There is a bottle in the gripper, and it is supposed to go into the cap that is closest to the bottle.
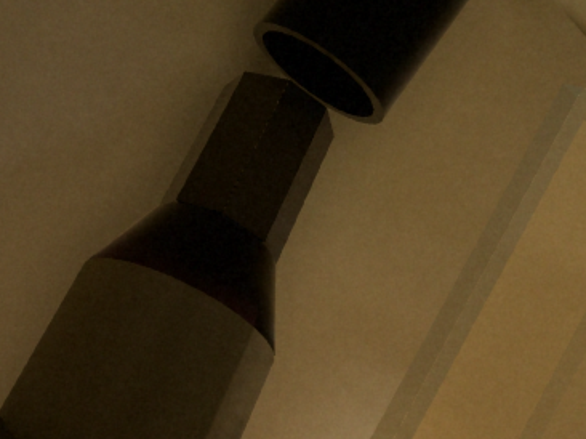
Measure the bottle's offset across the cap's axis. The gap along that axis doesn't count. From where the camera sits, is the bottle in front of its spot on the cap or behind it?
behind

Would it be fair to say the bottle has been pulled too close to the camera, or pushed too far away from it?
pushed

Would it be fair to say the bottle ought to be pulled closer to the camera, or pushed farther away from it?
pulled

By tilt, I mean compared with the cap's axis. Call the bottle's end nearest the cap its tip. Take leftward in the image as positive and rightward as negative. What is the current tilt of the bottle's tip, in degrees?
9°

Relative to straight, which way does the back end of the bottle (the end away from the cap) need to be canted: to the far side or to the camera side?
Far side

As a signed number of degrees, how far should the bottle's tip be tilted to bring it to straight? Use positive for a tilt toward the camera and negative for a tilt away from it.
+18°

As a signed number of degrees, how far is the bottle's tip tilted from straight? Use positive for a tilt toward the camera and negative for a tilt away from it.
-18°

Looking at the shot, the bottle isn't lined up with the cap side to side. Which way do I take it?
Right

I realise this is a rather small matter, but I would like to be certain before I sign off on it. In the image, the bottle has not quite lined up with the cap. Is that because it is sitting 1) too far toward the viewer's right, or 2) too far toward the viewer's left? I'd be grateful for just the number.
2

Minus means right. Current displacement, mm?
1.2 mm
